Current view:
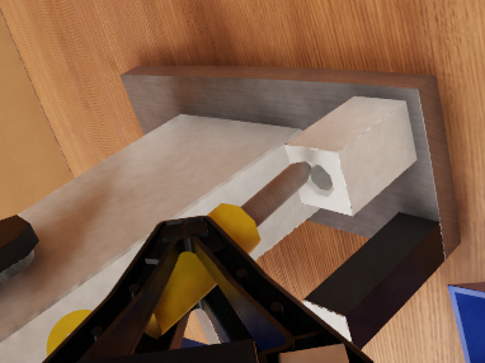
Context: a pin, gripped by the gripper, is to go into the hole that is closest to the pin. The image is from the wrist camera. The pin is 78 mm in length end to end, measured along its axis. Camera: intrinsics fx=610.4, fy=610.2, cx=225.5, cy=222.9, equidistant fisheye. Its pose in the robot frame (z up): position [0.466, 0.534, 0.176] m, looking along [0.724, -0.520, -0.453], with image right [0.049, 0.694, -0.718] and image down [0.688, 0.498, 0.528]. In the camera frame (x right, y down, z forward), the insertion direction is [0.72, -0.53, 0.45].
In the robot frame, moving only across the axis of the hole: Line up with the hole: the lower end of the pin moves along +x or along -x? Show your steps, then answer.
Move toward the bottom of the picture ≈ 5.8 mm, along [0.57, 0.82, 0.00]
Move to the far side ≈ 1.6 mm, along [0.82, -0.57, 0.00]
x: 5.8 × 0.57 + 1.6 × 0.82 = 4.6 mm
Answer: +x
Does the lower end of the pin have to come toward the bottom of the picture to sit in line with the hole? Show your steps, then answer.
Leading end at [306, 166], hole at [318, 179]
Gap along the axis ≈ 1.7 mm
Pushed straight in, it lands at [309, 164]
Its miss has a component of 17.5 px toward the top of the picture
Scale that way ≈ 3.01 px/mm
Offset = 17.5 / 3.01 = 5.8 mm
Answer: Yes
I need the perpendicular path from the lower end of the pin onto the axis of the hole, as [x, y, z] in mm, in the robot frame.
[4.6, 3.9, 0.0]
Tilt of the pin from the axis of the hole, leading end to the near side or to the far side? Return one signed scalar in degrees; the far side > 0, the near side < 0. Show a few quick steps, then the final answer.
If it were straight, the pin would be seen about 54° from end-on
It's seen about 48° from end-on
Its tail end leans 54 - 48 = 6° to the near side, so its leading end points to the far side
Answer: +6
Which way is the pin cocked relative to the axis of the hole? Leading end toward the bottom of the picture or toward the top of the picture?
Up
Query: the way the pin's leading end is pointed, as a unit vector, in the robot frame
[0.05, -0.12, -0.99]
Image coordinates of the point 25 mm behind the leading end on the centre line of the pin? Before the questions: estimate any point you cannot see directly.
[261, 206]
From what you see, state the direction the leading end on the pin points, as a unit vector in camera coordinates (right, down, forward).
[0.63, -0.55, 0.55]
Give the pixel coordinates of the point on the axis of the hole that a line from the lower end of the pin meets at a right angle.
[314, 182]
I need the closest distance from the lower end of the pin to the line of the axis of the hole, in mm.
6.0
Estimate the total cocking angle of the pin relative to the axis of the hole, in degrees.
7
